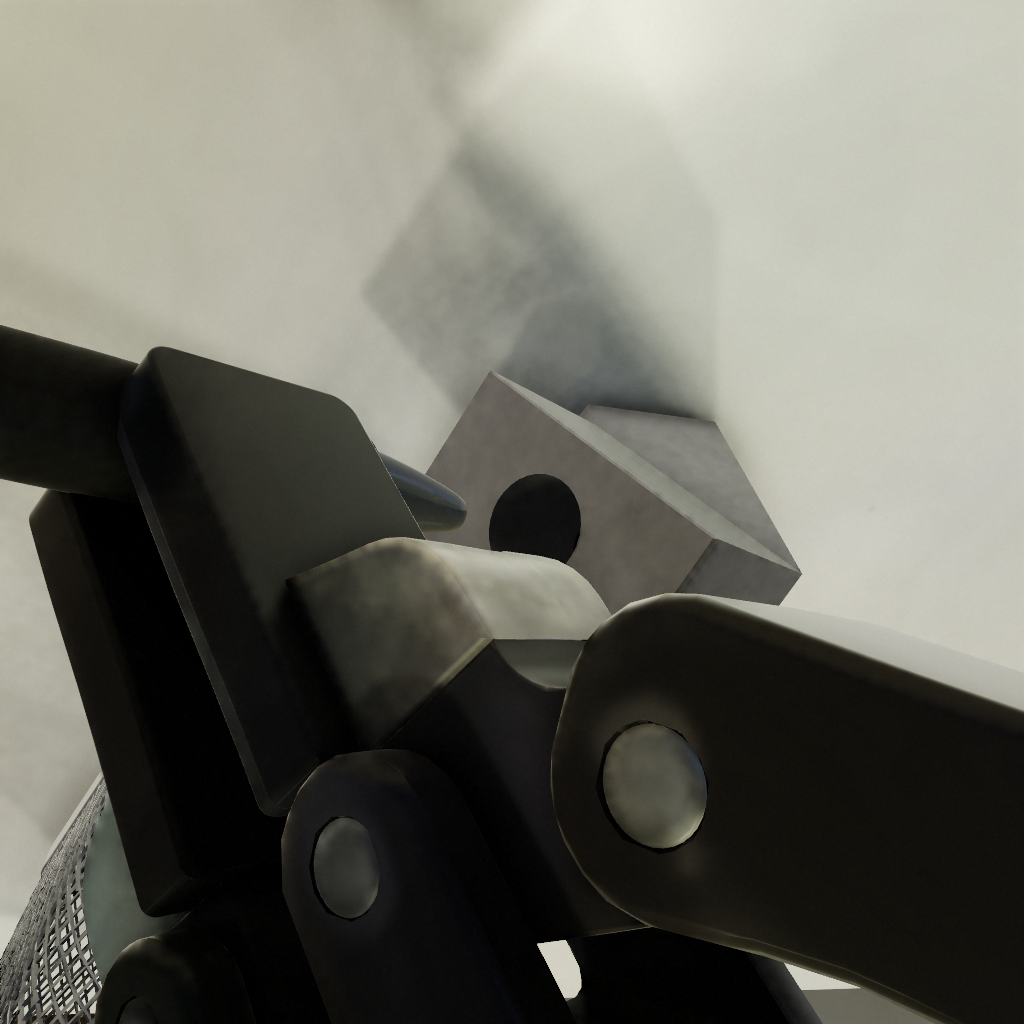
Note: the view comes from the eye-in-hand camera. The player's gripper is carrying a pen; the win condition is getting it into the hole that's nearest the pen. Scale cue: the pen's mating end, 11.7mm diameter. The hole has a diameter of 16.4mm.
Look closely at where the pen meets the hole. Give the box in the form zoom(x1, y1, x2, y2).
zoom(320, 420, 750, 850)
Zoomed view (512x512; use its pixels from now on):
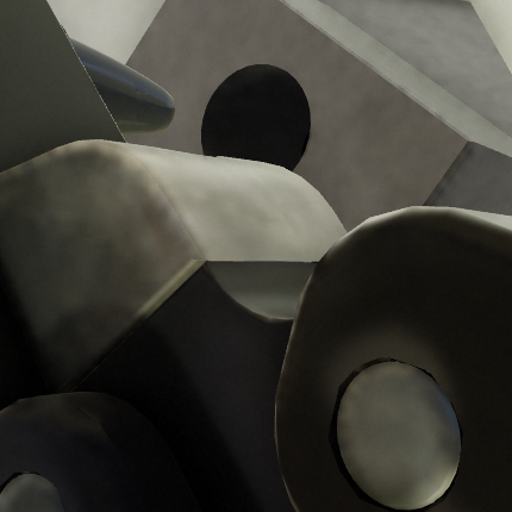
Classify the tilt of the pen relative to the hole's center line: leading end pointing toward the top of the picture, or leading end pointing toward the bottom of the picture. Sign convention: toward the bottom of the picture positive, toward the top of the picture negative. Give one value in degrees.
-2
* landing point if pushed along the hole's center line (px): [324, 160]
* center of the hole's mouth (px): [254, 127]
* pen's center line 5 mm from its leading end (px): [126, 102]
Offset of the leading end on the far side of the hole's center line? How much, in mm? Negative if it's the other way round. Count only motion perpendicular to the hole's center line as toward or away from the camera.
-11
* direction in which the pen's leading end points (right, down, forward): [0.62, 0.18, 0.76]
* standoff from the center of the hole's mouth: 32 mm
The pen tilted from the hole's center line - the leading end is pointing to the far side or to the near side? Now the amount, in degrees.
near side, 4°
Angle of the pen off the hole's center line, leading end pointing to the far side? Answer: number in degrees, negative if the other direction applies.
-4
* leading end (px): [161, 111]
